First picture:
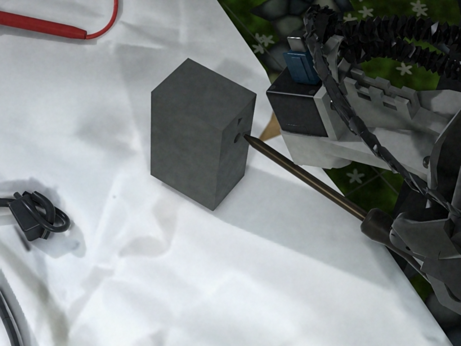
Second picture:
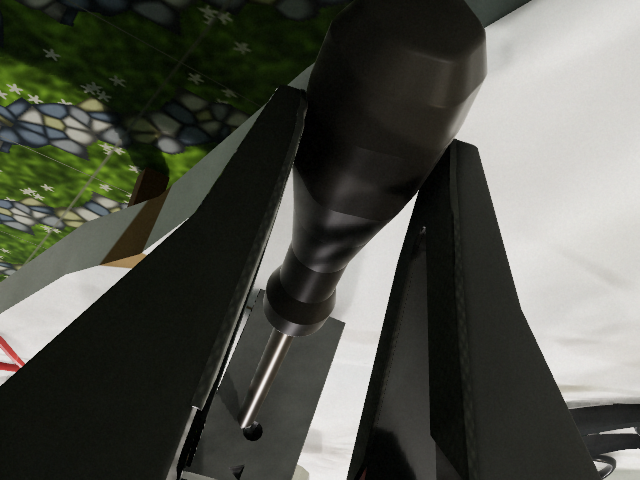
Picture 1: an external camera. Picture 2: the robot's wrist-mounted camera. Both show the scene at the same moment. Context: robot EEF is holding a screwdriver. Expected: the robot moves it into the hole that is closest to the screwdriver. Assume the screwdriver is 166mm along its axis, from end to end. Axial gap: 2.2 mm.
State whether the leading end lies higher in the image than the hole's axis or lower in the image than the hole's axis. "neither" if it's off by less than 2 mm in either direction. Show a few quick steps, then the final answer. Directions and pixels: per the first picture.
Leading end at (244, 135), hole at (237, 137)
Gap along the axis ≈ 2.2 mm
Pushed straight in, it lands at (241, 133)
Its miss has a component of 5.5 px toward the top of the picture
Scale that way ≈ 1.85 px/mm
Offset = 5.5 / 1.85 = 3.0 mm
=> higher

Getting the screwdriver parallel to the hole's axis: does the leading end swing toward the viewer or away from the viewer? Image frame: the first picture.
away

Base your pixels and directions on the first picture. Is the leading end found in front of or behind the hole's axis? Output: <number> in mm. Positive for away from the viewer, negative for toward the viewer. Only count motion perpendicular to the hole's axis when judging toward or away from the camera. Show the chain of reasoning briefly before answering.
The first picture: leading end at (244, 135), hole at (237, 137)
The second picture: leading end at (242, 425), hole at (252, 430)
Let g be the gap along the axis, d the offset away from the first picture's camera, and s the offset downward in the first picture
s ≈ -3.0 mm
In the first picture it looks 2.8 mm out along the axis: 0.95 g + 0.31 d = 2.8
In the second picture it looks -3.8 mm across the axis (right is positive): -0.76 d + 0.65 s = -3.8
Solving: g = 2.2 mm, d = 2.4 mm
=> +2.4
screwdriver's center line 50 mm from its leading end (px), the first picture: (321, 187)
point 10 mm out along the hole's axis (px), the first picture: (252, 146)
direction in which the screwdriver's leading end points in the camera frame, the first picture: [-0.81, -0.56, 0.16]
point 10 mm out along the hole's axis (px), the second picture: (256, 425)
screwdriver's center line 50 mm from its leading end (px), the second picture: (270, 361)
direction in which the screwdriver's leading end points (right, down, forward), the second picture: [-0.24, 0.56, 0.79]
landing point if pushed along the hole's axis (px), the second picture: (242, 426)

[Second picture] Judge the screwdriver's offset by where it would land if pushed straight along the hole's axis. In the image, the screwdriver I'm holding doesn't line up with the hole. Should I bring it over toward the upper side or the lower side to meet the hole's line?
lower

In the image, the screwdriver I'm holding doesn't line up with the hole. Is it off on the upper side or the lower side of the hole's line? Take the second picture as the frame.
upper
